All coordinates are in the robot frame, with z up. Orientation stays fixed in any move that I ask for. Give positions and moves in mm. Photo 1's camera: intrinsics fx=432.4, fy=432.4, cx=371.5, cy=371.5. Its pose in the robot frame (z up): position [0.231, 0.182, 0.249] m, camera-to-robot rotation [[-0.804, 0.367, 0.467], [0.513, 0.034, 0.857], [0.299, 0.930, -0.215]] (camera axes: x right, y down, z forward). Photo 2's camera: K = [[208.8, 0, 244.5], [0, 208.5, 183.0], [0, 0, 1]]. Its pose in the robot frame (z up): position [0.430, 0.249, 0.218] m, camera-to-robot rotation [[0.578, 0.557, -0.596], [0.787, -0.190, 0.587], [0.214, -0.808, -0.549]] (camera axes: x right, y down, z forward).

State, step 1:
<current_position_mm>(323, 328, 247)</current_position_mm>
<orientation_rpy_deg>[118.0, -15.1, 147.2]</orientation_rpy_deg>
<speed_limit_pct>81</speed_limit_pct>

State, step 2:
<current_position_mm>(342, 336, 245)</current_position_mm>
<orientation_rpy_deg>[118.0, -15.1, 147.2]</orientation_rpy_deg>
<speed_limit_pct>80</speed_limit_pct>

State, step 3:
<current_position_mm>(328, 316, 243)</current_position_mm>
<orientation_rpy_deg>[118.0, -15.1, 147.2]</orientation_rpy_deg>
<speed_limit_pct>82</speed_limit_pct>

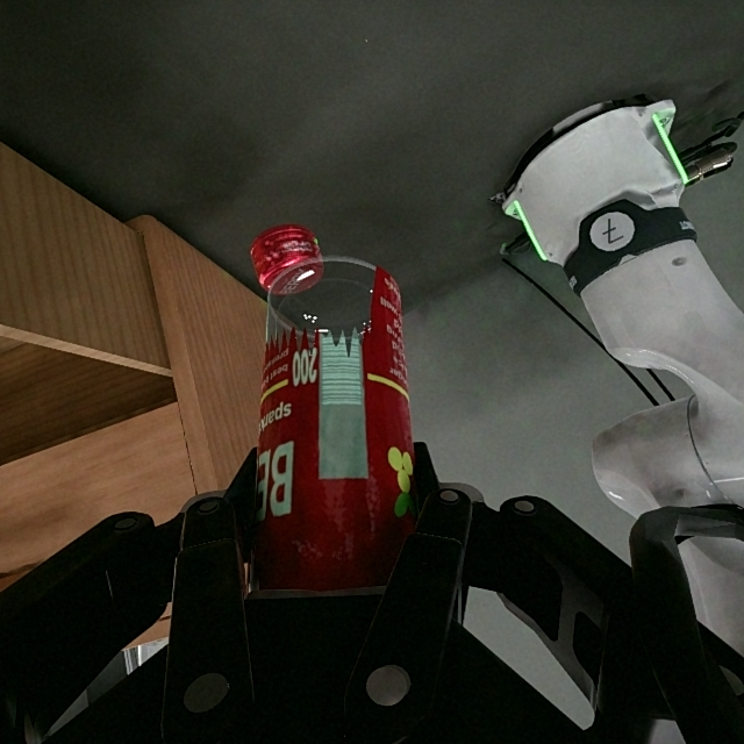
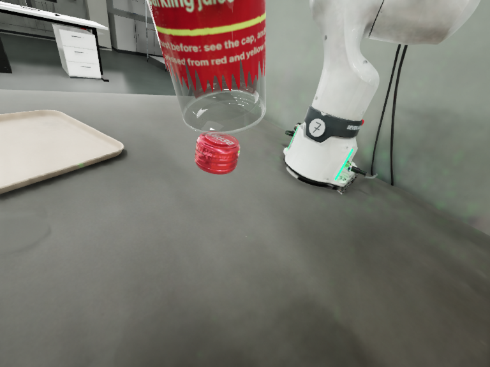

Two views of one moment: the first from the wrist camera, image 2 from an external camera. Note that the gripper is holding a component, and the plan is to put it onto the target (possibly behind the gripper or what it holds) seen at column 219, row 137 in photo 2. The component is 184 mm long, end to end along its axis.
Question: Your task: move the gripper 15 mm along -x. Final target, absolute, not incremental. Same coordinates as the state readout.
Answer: (313, 316, 243)
